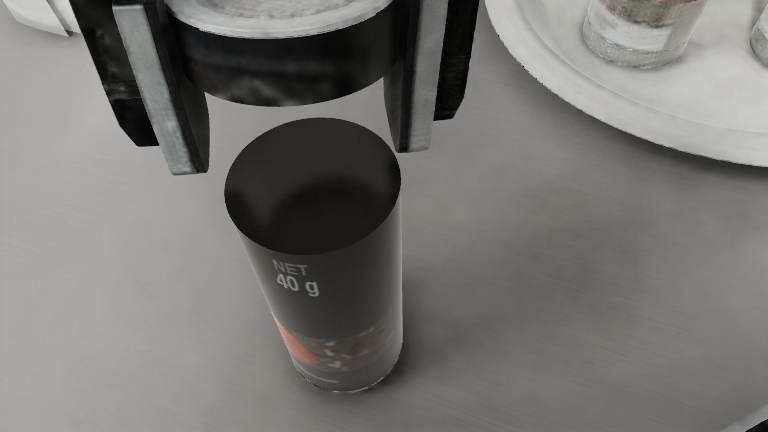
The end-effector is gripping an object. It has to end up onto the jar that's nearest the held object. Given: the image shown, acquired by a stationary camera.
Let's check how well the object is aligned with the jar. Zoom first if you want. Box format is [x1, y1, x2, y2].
[50, 0, 470, 420]
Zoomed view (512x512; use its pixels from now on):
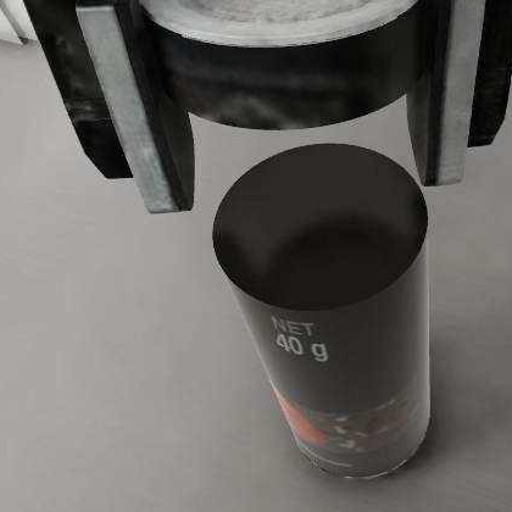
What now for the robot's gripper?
Tilt the object's tail end 3.5° left and 9.8° closer to the camera, pivoting on its leading end. Shift the object 1.3 mm left and 5.0 mm closer to the camera. Then guide it straight on.
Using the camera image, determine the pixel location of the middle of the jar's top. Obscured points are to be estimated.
(320,219)
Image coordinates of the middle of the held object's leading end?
(295,56)
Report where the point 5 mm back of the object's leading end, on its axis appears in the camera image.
(291,25)
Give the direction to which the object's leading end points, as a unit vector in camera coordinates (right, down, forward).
[0.01, 0.72, 0.70]
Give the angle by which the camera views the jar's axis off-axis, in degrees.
40.0
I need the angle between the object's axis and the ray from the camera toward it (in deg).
62.9
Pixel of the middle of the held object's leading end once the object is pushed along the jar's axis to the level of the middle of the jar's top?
(323,198)
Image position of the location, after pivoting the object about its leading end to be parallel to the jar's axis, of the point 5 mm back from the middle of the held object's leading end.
(290,28)
